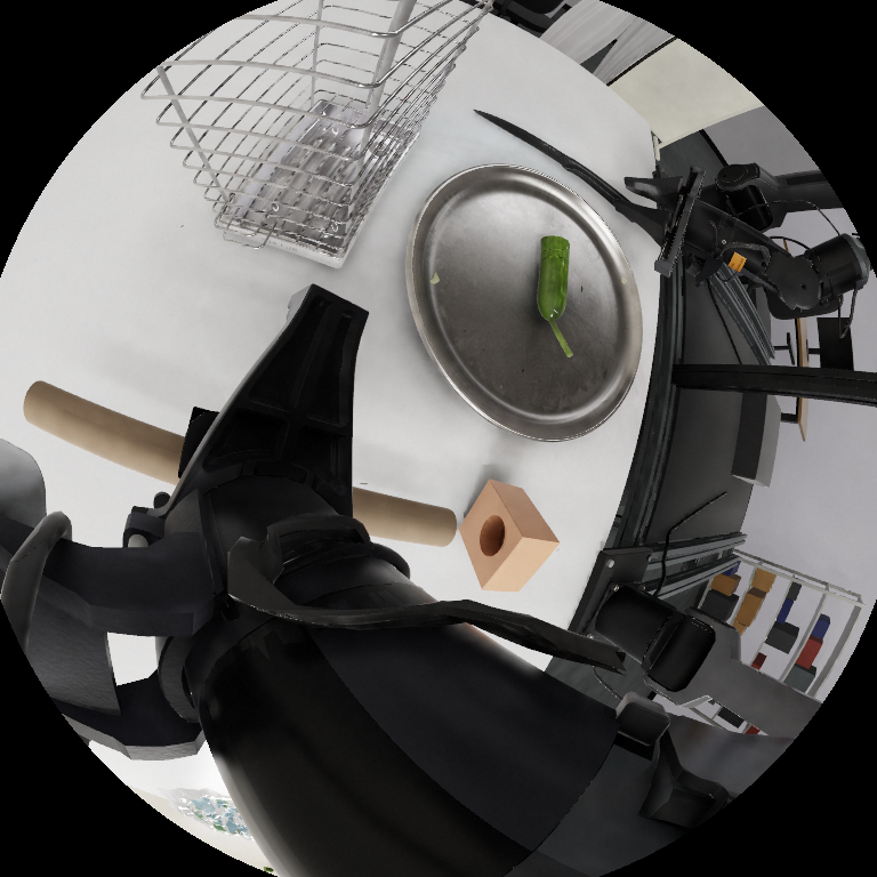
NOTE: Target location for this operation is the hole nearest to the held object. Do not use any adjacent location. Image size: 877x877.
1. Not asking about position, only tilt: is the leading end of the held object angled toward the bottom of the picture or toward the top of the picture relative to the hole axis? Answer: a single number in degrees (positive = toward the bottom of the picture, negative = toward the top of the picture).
-1
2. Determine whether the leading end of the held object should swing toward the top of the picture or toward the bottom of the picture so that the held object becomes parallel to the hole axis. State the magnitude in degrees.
1° down
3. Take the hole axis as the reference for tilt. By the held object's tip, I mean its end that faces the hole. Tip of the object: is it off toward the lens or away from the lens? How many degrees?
Away from the lens, 6°
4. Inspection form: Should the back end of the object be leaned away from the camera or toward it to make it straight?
The back end should be leaned 6° away from the camera.
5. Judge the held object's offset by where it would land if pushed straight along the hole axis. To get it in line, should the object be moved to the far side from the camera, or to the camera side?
To the camera side, 3.5 mm.
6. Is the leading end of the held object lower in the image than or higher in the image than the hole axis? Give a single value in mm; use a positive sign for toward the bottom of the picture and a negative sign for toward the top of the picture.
0.5
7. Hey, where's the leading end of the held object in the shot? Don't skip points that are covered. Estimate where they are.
(447, 528)
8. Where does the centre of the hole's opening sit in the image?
(491, 535)
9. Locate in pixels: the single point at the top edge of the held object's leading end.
(450, 509)
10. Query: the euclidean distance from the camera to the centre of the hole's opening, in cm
22.6 cm
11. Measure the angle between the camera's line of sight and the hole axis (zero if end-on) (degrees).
55
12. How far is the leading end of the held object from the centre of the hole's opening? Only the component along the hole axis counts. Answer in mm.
33.3 mm
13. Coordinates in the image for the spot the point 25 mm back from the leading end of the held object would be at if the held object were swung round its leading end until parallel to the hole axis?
(412, 520)
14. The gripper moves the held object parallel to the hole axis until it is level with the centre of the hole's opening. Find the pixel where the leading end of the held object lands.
(488, 535)
